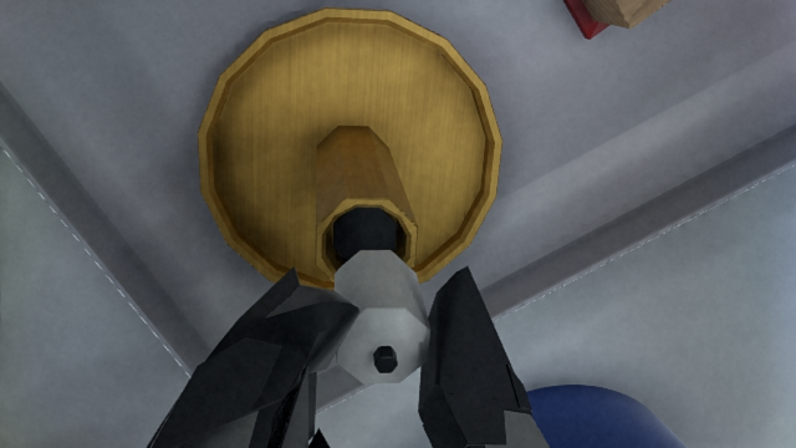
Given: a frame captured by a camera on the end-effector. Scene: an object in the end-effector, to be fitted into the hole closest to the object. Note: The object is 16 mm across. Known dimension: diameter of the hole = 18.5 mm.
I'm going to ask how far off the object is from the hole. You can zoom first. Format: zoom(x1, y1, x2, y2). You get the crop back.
zoom(220, 150, 500, 430)
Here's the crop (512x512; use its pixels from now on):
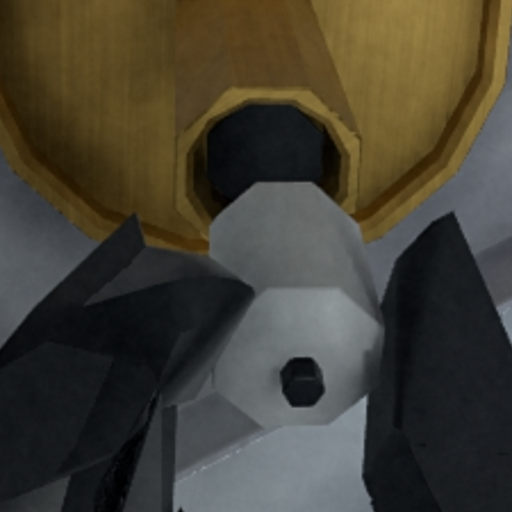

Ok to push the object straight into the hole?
No. Tilt the object's tail end 5° to the near side, pivoting on its leading end. Then push it straight in.
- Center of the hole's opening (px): (267, 175)
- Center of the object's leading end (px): (281, 237)
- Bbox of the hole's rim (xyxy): [190, 102, 345, 245]
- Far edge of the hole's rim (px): (279, 245)
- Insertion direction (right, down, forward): [-0.11, -0.37, 0.92]
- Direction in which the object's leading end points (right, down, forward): [-0.11, -0.45, 0.89]
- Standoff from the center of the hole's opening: 17 mm
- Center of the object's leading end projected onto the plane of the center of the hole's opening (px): (270, 174)
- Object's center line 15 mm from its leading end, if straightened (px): (293, 305)
